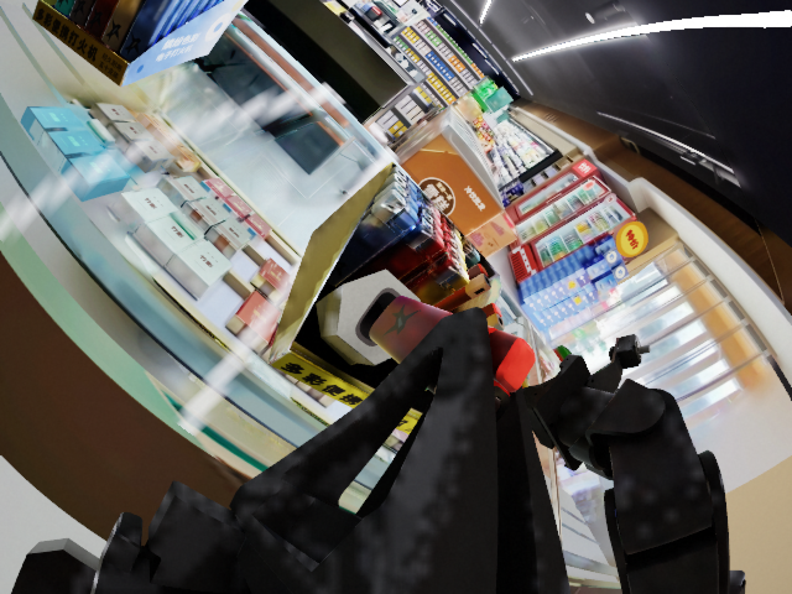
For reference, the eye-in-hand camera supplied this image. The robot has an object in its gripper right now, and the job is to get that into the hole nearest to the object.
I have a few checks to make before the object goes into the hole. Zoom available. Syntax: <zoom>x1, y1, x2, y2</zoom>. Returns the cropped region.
<zoom>320, 250, 460, 390</zoom>
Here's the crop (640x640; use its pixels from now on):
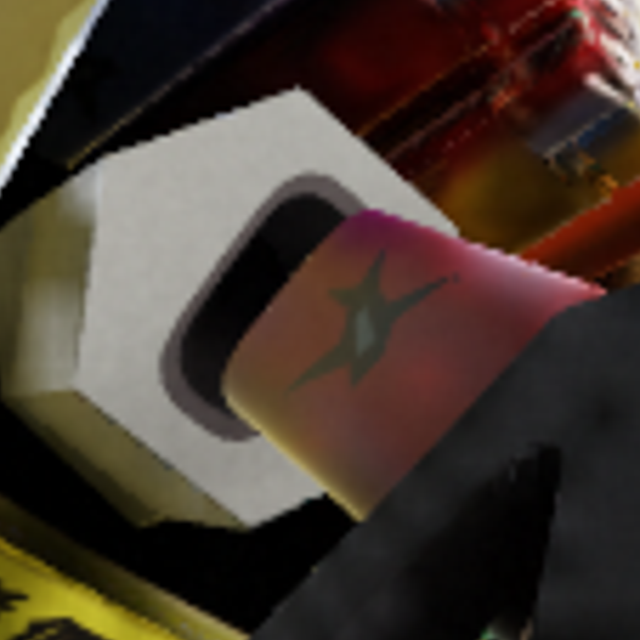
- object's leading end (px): (316, 316)
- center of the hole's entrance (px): (275, 304)
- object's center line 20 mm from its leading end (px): (396, 363)
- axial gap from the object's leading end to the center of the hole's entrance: 21.8 mm
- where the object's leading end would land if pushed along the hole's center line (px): (239, 331)
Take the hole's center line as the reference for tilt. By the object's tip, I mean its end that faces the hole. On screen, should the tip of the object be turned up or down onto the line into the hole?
down
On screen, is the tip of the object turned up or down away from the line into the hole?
up
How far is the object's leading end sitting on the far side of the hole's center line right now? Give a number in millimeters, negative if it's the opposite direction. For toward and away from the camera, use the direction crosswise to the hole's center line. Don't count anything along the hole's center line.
-4.7
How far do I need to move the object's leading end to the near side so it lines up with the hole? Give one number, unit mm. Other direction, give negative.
-4.7
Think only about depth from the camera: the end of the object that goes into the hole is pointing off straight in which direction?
Away from the camera
